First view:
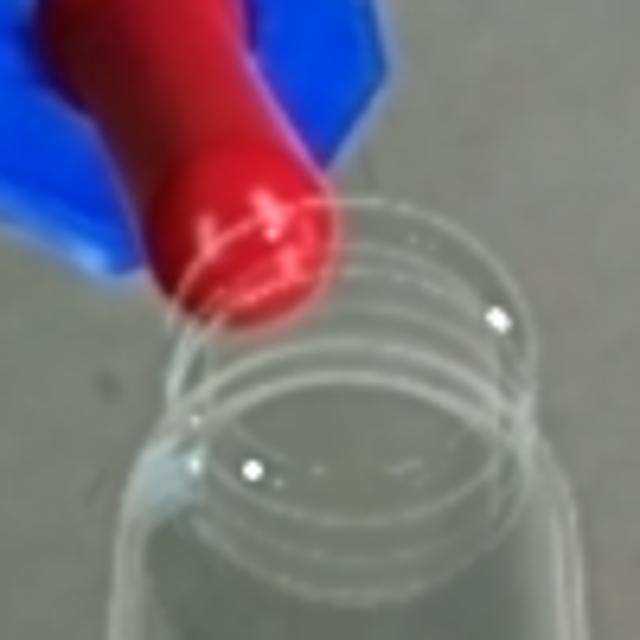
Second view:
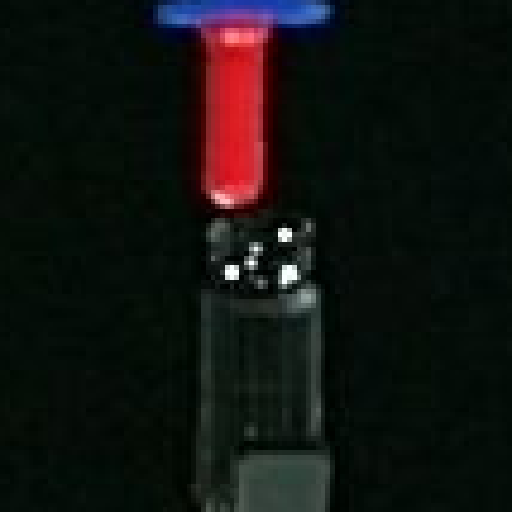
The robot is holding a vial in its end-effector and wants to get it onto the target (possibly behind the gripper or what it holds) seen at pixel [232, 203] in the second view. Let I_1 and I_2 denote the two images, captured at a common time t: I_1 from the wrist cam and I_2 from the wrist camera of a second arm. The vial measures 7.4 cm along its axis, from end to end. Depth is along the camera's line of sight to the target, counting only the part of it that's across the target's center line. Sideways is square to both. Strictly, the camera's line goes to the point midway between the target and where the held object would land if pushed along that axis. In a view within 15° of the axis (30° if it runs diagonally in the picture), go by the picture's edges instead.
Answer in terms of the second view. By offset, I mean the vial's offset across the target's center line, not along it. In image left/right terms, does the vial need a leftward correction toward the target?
Yes
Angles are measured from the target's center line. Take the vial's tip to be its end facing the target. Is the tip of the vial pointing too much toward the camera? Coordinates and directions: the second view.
Yes
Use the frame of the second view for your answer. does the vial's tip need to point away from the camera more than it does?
yes
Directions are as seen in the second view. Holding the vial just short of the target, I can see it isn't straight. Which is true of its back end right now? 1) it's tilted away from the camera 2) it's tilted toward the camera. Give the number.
1
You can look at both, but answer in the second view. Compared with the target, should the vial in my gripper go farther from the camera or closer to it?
It should go farther from the camera.
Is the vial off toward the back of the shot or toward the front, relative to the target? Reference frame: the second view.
Toward the front
